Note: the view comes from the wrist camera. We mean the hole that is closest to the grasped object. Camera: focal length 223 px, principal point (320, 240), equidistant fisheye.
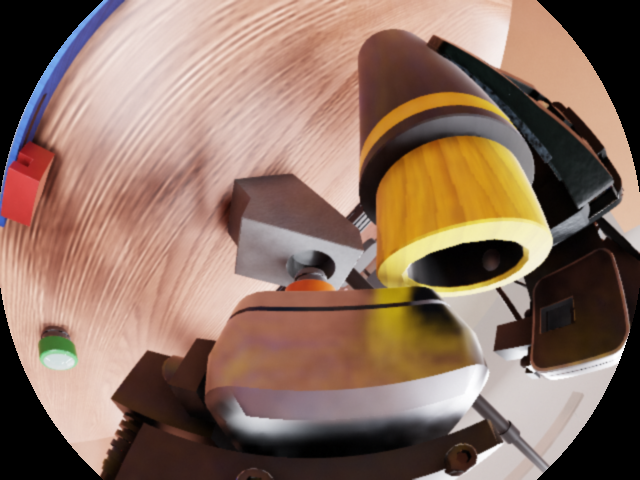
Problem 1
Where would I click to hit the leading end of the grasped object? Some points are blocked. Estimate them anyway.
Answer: (310, 274)

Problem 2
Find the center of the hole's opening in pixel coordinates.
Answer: (310, 268)

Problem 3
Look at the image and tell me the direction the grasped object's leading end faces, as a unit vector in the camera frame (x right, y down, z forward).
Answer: [-0.01, -0.74, 0.67]

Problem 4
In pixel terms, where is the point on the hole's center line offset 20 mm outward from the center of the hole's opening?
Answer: (310, 291)

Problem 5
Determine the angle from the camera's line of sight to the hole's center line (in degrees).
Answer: 47°

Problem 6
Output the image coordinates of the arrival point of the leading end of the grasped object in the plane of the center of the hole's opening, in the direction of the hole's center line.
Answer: (311, 268)

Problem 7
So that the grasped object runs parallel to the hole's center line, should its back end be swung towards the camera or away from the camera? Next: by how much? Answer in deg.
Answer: towards, 8°

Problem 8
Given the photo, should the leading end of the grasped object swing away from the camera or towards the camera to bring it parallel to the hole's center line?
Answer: away

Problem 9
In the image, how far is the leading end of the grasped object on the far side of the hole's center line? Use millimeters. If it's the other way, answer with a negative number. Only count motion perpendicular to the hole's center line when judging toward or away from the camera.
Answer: 0
